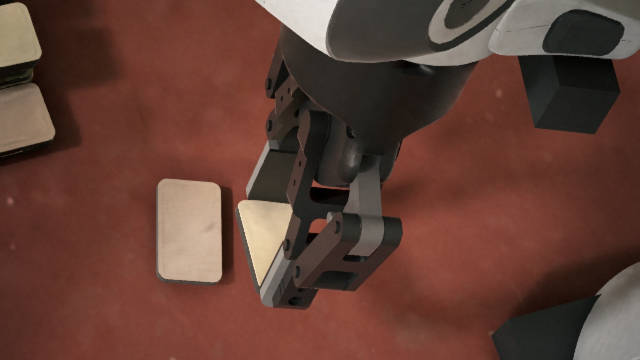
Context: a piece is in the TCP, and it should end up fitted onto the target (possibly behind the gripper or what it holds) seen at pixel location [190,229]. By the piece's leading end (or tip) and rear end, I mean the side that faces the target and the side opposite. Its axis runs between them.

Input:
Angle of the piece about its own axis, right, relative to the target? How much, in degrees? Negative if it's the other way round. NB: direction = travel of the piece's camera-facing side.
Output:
7
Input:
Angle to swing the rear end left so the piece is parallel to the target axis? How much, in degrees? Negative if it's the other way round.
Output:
5
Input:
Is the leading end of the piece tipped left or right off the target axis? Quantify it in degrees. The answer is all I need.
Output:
5 degrees left
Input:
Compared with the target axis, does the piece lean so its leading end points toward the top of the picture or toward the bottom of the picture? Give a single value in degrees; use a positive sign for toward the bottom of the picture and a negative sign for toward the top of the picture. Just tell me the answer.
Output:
16
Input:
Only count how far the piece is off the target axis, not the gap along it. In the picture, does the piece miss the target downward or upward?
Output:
It misses downward in the picture.
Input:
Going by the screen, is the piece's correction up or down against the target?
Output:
The correction is up on the screen.
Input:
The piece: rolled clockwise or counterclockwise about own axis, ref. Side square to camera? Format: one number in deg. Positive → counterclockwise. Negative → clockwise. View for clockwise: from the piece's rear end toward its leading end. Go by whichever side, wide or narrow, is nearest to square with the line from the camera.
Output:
36
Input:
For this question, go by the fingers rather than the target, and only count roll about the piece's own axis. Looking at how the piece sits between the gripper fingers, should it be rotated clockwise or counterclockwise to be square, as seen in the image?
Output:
Clockwise
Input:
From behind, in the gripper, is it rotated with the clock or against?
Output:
against
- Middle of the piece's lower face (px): [275, 251]
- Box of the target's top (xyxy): [157, 177, 222, 283]
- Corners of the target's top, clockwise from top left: [157, 177], [221, 182], [222, 283], [158, 278]
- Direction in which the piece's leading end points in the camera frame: [-0.34, 0.61, 0.72]
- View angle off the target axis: 25 degrees
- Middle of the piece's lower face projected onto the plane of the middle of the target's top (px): [255, 278]
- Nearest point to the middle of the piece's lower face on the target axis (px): [207, 201]
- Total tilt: 16 degrees
